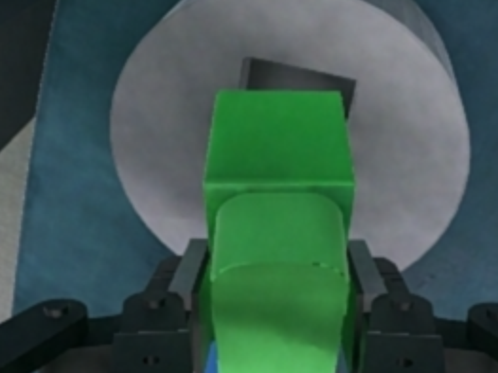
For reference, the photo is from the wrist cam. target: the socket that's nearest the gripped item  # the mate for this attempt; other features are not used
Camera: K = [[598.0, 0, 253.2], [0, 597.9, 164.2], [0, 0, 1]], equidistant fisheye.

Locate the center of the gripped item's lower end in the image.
(277, 183)
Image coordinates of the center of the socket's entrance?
(283, 164)
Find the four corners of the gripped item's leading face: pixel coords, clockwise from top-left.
(215, 88), (342, 89), (325, 257), (225, 257)
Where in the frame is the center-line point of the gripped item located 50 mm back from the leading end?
(277, 326)
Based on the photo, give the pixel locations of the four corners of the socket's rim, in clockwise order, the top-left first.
(242, 55), (361, 80), (316, 256), (218, 233)
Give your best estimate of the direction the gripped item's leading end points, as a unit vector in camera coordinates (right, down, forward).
[0.03, -0.64, 0.77]
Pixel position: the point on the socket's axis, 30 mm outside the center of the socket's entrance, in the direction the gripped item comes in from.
(266, 223)
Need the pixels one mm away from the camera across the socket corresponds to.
2.7
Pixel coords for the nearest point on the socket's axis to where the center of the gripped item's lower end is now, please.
(276, 187)
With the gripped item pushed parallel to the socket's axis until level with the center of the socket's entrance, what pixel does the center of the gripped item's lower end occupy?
(283, 160)
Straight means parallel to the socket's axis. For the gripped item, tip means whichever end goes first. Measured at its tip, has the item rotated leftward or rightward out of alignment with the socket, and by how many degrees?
Leftward, 10.2°
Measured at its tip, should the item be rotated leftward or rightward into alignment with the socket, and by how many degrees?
Rightward, 10.2°
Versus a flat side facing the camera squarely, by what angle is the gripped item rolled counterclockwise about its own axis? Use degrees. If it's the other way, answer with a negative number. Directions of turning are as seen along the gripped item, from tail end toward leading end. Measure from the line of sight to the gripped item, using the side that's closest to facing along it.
-1.1
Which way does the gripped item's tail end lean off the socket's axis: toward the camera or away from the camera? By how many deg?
away, 5.3°
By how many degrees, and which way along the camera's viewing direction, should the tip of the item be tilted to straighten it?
5.3° away from the camera
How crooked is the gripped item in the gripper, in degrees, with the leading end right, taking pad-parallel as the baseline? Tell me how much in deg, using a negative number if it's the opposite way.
-0.4
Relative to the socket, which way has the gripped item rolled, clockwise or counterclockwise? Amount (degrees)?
counterclockwise, 7.8°
